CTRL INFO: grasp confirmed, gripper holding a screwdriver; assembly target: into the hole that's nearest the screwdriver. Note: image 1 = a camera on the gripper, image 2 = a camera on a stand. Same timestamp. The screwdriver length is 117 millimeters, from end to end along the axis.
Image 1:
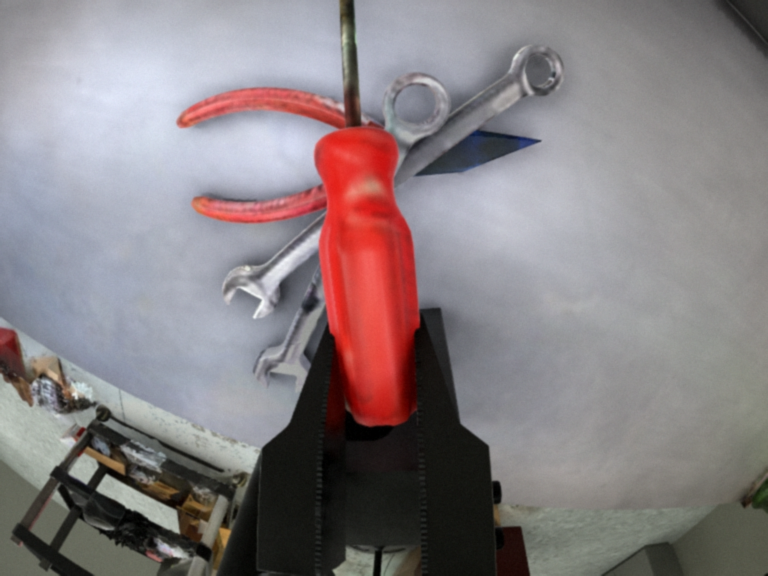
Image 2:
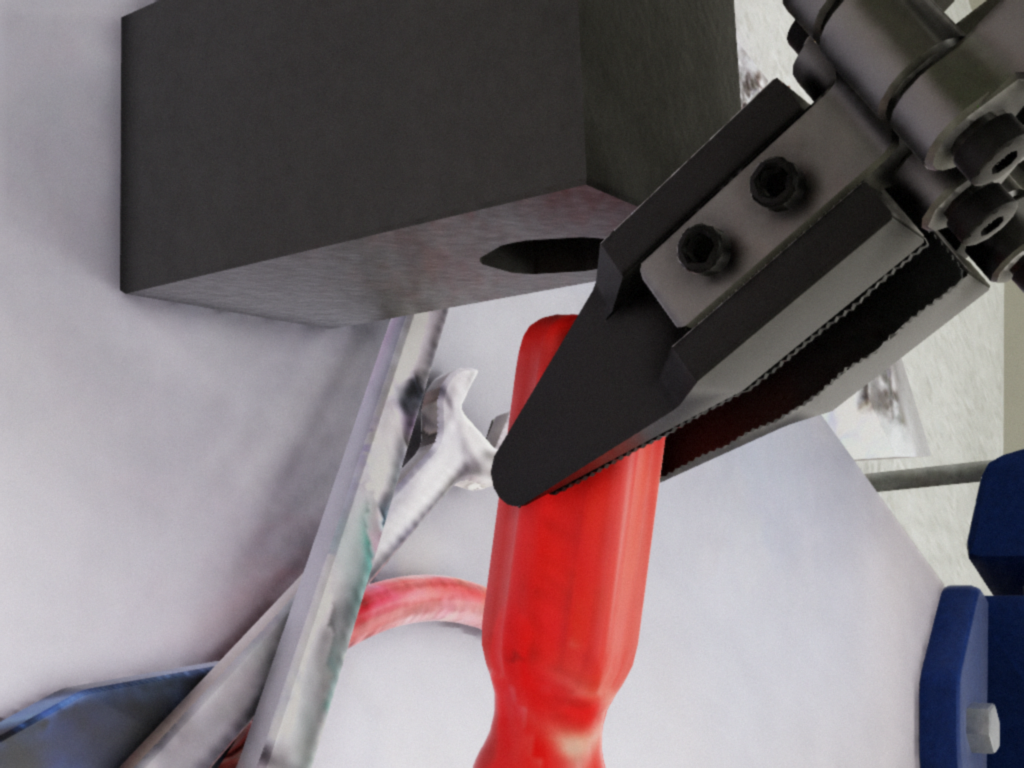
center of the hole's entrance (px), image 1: [365, 414]
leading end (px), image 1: [384, 413]
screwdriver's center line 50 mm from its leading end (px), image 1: [362, 213]
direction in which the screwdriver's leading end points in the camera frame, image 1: [0.10, 0.97, 0.22]
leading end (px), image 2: [602, 318]
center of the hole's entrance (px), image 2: [556, 256]
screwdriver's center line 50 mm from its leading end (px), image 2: [549, 688]
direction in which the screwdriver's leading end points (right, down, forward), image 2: [0.14, -0.99, 0.00]
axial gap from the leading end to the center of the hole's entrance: 11.9 mm
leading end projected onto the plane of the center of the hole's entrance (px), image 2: [598, 232]
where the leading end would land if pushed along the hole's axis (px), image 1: [389, 442]
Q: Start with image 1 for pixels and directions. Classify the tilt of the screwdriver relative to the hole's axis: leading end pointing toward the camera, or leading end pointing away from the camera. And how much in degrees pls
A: toward, 12°
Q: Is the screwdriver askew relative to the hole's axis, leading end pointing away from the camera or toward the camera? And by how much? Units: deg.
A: toward, 12°
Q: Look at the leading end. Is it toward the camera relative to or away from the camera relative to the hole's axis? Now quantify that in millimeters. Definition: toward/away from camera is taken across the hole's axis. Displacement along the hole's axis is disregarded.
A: toward, 12.9 mm
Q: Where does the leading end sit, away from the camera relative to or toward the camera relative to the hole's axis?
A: toward
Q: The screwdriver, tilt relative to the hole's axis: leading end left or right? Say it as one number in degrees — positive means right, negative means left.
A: -3
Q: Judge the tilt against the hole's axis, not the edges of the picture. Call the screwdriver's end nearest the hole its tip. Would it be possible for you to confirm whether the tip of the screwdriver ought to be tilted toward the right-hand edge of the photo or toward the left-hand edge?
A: It ought to be tilted toward the right-hand edge.
